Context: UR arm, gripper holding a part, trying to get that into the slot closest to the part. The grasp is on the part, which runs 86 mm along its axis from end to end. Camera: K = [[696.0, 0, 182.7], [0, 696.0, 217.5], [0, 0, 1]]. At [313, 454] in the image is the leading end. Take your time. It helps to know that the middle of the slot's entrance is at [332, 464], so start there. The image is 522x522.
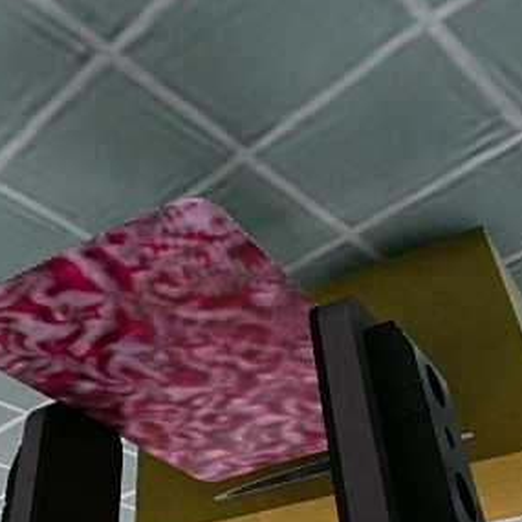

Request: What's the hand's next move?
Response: Shift the part 1 mm toward the top of the picture. Then slide it straight in.
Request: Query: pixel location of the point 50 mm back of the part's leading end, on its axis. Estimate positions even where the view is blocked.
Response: [184, 363]
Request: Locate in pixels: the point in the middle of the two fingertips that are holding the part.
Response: [202, 391]
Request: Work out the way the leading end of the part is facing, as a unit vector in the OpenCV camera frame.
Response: [0.58, 0.54, 0.61]
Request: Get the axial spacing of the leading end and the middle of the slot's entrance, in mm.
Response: 9 mm
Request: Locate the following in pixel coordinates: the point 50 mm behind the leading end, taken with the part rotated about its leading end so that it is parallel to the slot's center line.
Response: [186, 361]
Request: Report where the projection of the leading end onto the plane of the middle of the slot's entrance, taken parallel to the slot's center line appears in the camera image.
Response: [330, 467]
